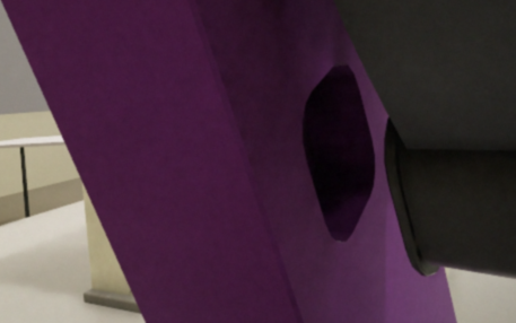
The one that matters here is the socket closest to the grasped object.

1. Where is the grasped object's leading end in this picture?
(416,167)

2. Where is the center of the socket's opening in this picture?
(343,148)

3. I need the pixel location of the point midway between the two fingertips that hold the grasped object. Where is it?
(505,186)

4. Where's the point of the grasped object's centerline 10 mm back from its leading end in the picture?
(494,170)

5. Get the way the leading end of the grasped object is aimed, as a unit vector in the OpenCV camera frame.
[-0.69, 0.06, 0.72]

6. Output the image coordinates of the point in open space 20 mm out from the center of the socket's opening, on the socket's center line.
(478,146)

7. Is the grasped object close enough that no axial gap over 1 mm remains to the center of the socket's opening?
no

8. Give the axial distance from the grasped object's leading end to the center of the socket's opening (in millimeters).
12

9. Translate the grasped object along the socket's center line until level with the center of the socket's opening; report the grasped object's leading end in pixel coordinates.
(338,166)

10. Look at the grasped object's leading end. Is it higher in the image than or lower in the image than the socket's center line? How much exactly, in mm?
3 mm lower

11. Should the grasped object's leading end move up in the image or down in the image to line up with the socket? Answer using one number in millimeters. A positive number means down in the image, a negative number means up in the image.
-3

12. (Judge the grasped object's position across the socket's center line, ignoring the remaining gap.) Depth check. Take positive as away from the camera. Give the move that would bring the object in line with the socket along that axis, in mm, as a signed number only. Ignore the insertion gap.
+3

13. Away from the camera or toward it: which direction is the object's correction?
Away from the camera.

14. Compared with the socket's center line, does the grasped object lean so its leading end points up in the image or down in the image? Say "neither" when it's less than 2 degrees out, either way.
neither

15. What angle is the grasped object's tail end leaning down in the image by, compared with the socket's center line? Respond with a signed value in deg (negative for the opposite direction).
2

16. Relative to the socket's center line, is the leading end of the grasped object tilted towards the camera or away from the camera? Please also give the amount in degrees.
4 degrees away

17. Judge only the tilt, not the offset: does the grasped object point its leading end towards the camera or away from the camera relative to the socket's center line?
away
